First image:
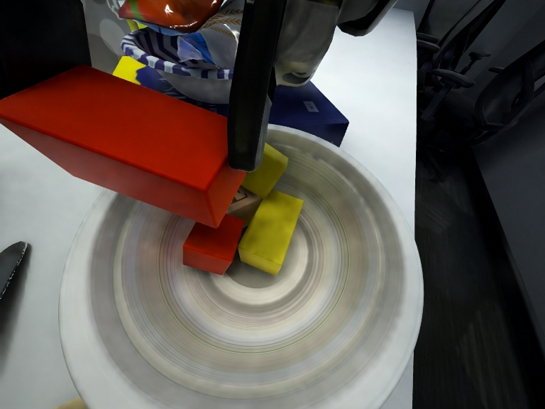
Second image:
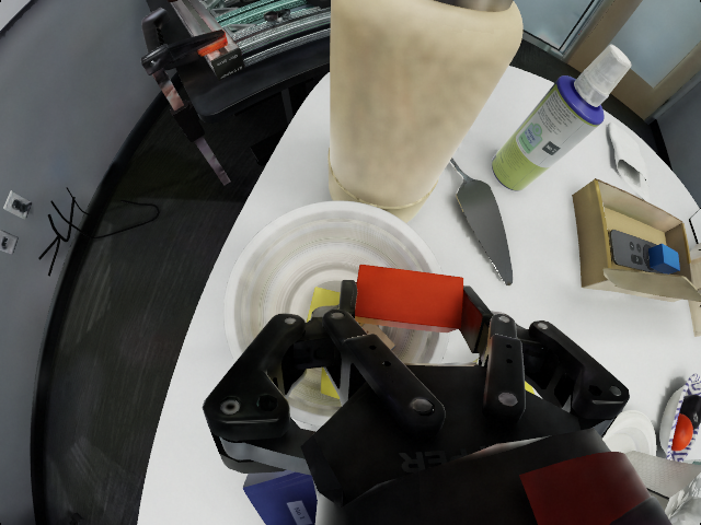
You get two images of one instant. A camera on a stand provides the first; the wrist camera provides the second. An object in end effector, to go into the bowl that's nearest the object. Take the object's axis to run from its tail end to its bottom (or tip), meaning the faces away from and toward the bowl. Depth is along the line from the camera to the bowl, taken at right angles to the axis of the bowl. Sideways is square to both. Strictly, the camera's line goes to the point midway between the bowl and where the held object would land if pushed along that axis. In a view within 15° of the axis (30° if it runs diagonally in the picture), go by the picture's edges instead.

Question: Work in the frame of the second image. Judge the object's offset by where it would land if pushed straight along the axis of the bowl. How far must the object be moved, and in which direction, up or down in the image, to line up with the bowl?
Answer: 2.1 mm down
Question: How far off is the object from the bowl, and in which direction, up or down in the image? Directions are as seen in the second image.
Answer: 2.1 mm up
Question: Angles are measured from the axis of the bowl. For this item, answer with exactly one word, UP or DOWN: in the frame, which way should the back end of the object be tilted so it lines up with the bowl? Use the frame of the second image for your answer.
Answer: DOWN
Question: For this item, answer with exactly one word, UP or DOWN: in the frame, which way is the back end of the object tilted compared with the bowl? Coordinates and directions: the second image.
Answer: UP
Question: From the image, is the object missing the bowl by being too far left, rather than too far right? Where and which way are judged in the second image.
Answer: No
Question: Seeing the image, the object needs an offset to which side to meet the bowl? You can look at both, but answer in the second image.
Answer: The left
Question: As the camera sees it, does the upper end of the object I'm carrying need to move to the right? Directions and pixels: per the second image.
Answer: Yes
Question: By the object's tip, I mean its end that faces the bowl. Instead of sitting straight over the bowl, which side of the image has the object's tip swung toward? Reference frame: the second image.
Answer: Right
